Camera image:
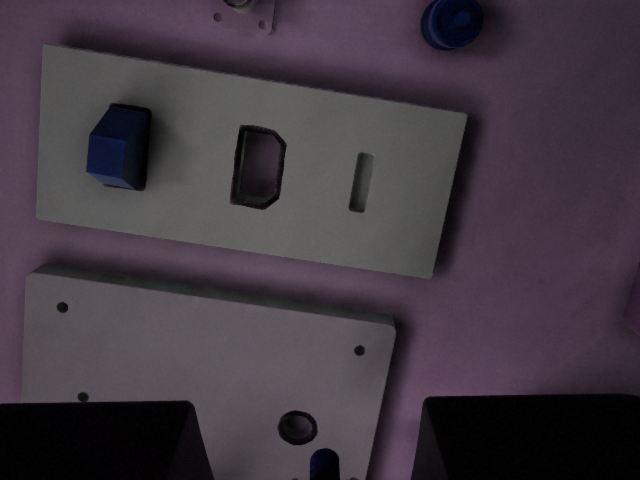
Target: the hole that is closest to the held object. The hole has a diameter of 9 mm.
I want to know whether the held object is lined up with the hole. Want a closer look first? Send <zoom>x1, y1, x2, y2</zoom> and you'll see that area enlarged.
<zoom>250, 340, 390, 480</zoom>
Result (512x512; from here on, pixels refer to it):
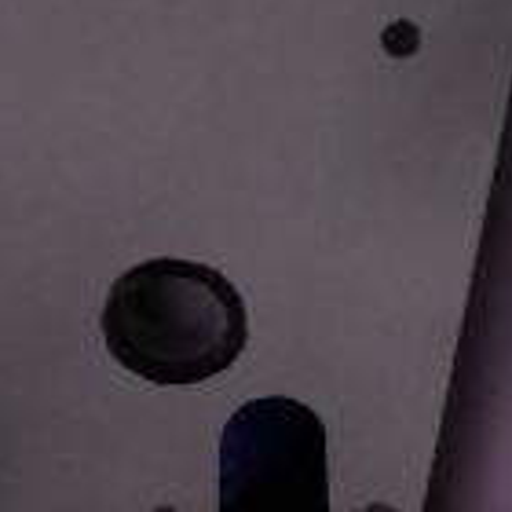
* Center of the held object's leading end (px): (273, 438)
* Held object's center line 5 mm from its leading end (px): (273, 480)
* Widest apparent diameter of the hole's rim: 105 px
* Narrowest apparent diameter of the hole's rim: 92 px
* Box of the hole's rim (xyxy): [121, 276, 226, 368]
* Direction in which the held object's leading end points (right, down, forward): [0.01, -0.27, 0.96]
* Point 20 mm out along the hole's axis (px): (167, 466)
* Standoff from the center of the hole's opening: 24.5 mm
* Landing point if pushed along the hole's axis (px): (269, 265)
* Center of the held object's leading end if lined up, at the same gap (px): (165, 502)
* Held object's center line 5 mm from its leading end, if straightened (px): (274, 480)
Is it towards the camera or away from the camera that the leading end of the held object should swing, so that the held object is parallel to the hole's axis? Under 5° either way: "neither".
neither
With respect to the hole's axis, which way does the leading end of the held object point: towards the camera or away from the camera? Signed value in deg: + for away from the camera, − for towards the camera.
0
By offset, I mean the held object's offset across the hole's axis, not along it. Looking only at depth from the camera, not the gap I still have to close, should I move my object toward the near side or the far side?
Toward the far side.
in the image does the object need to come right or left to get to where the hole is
left
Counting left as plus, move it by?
8.1 mm
